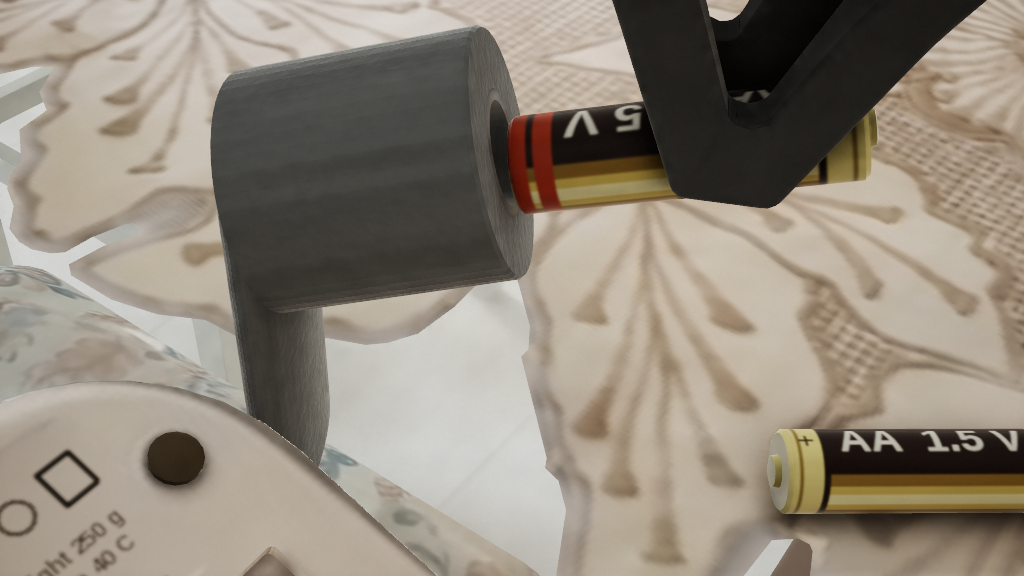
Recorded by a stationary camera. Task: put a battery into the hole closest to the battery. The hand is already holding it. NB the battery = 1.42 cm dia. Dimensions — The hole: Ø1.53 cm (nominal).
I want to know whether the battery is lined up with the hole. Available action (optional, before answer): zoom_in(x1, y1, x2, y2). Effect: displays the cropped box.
zoom_in(470, 30, 720, 280)
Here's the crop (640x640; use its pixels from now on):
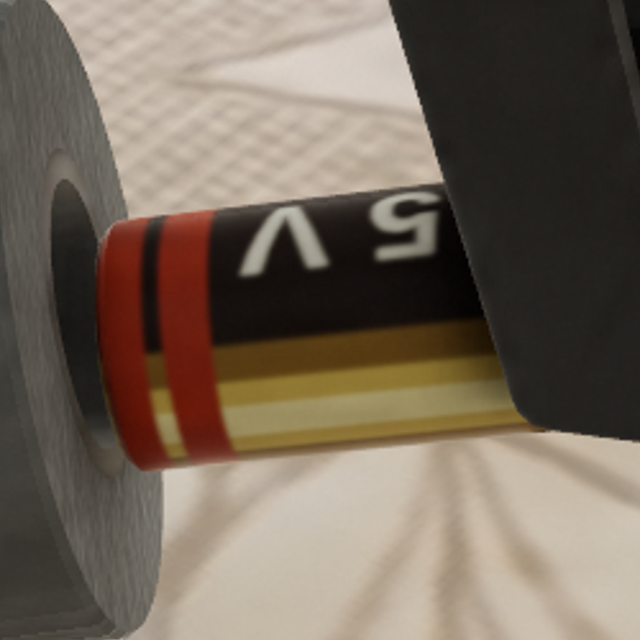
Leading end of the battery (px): x=117, y=348
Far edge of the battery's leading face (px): x=142, y=343
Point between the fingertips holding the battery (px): x=621, y=331
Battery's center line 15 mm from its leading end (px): x=381, y=319
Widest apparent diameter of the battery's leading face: 252 px
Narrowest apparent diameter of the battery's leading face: 51 px
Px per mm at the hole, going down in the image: 17.9
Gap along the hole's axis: 1 mm
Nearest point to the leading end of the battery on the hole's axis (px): x=111, y=310
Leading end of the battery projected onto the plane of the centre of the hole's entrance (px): x=92, y=352

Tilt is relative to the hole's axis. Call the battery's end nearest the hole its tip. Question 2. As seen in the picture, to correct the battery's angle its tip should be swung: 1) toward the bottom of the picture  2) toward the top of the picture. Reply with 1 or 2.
1

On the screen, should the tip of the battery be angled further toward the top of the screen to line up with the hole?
No
